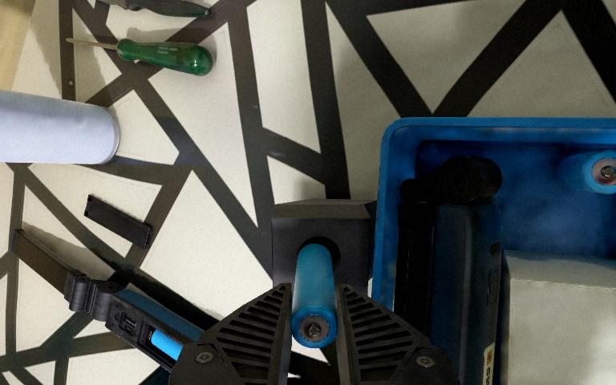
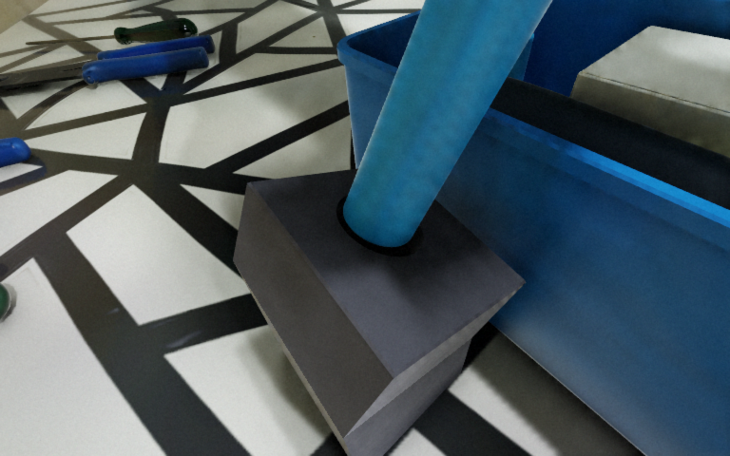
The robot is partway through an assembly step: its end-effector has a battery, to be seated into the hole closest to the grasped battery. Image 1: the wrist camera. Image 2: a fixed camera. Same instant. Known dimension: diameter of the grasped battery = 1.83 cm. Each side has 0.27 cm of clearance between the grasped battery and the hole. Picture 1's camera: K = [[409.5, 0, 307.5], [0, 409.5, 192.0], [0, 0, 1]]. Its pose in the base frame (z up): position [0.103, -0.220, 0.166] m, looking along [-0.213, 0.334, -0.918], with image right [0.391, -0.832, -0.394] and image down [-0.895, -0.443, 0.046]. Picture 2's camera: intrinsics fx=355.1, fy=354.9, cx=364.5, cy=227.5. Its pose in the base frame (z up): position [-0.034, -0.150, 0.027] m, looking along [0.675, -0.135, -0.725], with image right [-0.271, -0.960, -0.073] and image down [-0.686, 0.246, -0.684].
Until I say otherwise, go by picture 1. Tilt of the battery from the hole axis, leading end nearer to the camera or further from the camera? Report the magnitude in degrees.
0 degrees

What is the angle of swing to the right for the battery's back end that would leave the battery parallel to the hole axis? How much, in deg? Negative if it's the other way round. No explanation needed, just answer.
+1

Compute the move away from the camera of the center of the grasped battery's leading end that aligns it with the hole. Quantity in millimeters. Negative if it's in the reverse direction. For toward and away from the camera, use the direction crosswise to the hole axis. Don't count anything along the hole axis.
-0.4
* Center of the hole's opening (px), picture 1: x=318, y=257
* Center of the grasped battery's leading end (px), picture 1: x=314, y=259
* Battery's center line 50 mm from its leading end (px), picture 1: x=314, y=306
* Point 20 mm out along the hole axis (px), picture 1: x=320, y=272
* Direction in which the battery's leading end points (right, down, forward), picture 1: [0.02, -0.24, 0.97]
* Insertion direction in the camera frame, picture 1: [0.00, -0.23, 0.97]
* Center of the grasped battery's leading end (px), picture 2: x=377, y=221
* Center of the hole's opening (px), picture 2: x=381, y=222
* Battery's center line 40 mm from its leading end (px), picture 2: x=457, y=57
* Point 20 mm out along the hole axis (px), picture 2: x=414, y=155
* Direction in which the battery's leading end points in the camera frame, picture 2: [-0.34, 0.72, 0.61]
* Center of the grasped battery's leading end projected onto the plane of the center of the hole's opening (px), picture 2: x=375, y=225
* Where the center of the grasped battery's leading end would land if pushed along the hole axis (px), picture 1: x=314, y=258
